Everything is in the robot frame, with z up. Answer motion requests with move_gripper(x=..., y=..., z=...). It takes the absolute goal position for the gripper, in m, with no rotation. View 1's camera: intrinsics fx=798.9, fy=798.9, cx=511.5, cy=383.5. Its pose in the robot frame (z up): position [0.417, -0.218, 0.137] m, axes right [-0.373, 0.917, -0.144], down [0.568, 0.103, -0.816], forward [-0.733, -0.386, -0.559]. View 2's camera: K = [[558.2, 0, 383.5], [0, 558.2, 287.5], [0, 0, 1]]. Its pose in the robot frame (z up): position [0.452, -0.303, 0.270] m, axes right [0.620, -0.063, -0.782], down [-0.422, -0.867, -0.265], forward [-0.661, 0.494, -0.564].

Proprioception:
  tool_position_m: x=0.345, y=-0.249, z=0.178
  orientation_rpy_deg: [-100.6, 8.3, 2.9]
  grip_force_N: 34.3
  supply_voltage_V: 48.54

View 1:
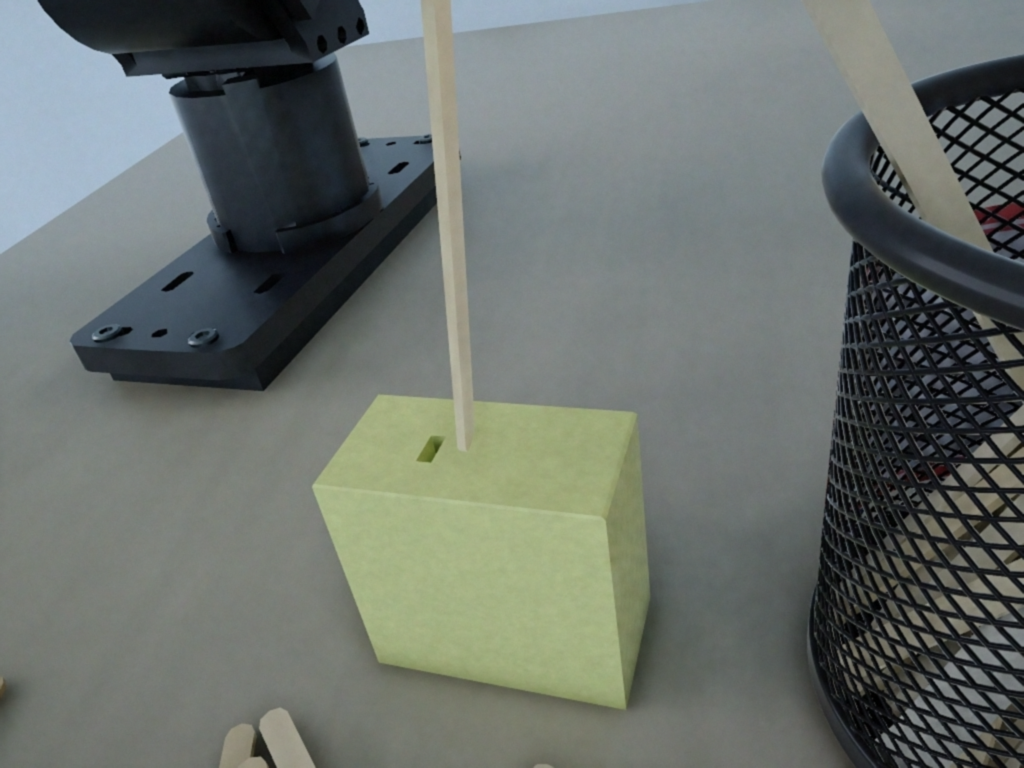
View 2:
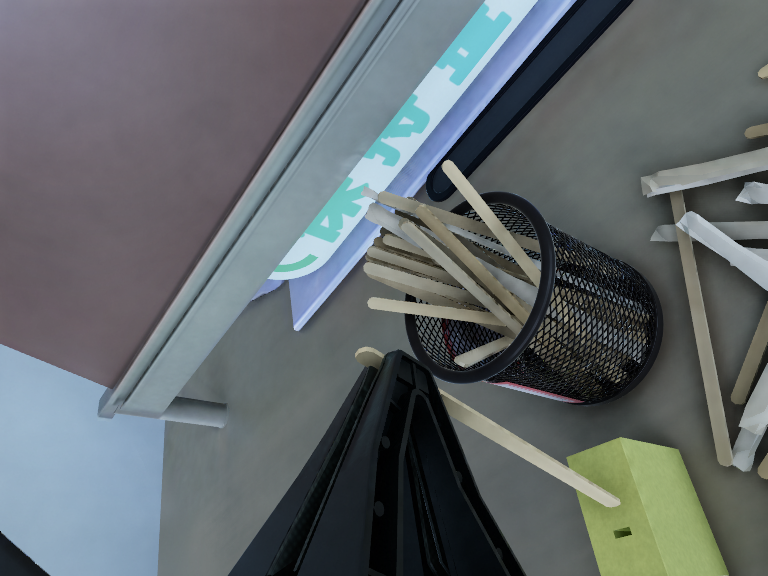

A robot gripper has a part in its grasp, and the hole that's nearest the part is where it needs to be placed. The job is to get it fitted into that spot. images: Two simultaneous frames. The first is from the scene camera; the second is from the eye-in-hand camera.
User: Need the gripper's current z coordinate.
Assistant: 0.178
